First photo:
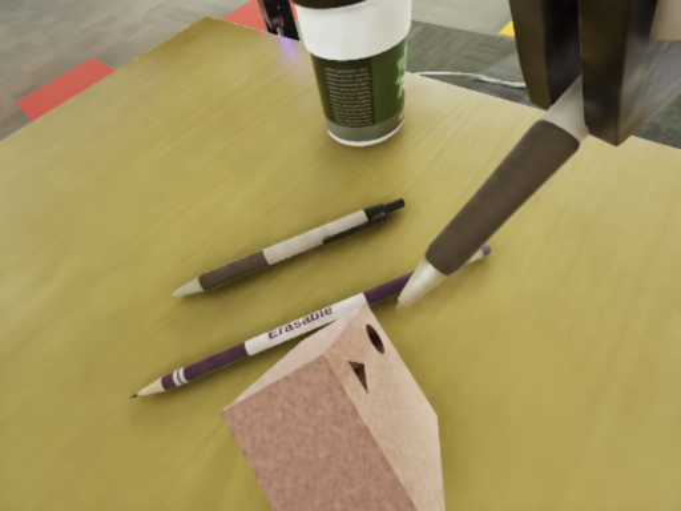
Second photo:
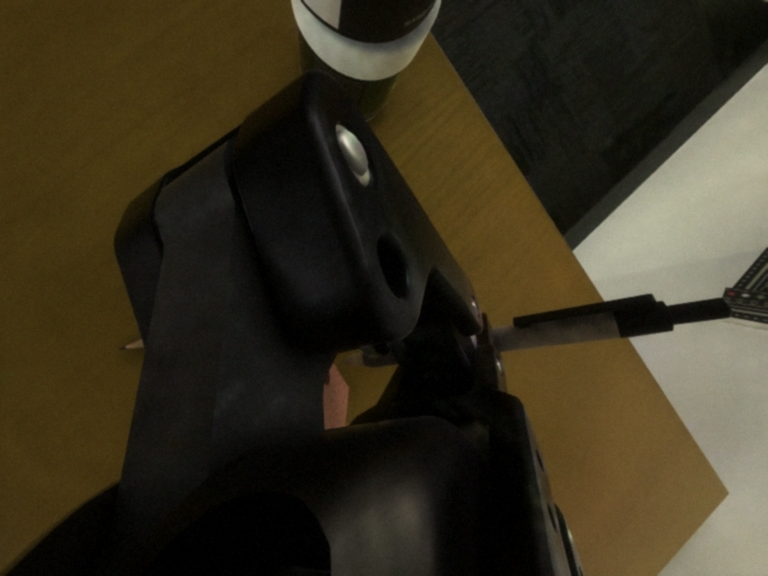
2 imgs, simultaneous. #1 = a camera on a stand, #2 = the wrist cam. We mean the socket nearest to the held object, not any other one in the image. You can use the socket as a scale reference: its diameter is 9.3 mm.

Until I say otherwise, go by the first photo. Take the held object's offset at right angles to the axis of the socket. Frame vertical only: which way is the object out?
Toward the top
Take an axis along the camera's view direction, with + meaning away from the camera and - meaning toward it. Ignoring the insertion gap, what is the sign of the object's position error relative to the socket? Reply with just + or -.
+
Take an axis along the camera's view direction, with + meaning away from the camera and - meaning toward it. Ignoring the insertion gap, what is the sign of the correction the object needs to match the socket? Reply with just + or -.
-
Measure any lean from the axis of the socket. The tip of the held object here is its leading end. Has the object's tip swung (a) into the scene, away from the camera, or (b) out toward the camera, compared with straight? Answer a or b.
a
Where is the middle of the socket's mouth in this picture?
(375, 338)
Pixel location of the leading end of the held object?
(396, 309)
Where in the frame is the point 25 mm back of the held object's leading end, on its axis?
(453, 246)
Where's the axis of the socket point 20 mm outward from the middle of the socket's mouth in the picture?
(437, 304)
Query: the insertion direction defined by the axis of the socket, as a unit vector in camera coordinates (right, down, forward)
[-0.81, 0.53, 0.25]
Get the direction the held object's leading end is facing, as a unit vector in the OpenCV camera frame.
[-0.50, 0.73, 0.46]
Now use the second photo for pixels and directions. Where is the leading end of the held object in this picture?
(340, 361)
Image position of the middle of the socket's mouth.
(326, 375)
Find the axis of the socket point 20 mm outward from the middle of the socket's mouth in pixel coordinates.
(362, 369)
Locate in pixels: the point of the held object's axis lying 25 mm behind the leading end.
(378, 356)
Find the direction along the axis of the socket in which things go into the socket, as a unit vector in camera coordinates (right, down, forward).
[-0.97, 0.20, 0.16]
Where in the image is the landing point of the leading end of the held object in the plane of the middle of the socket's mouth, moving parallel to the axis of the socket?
(325, 364)
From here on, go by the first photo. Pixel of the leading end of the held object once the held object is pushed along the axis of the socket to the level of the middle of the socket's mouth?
(371, 323)
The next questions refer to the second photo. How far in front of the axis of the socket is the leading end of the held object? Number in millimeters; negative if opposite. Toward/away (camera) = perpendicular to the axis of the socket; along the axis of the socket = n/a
-0.3
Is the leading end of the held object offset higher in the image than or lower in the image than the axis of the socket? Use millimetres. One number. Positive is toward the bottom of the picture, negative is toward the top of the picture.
-6.0
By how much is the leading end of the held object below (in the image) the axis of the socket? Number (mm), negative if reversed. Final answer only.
-6.0
